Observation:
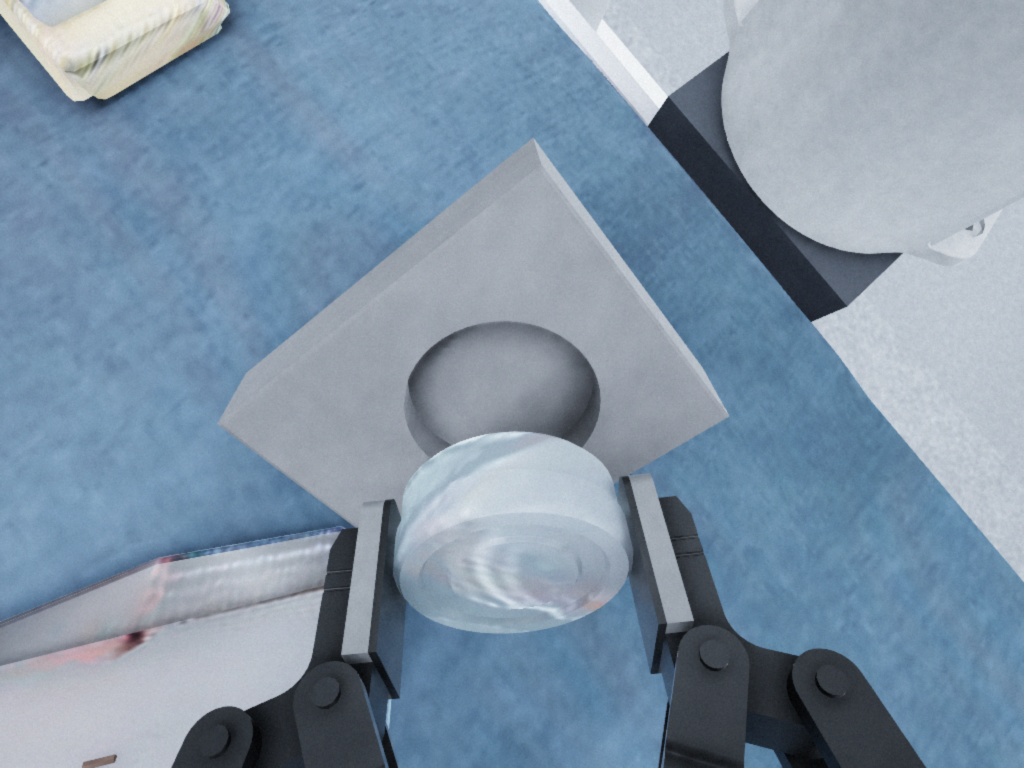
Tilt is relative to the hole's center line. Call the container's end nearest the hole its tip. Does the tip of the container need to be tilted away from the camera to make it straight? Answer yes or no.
yes
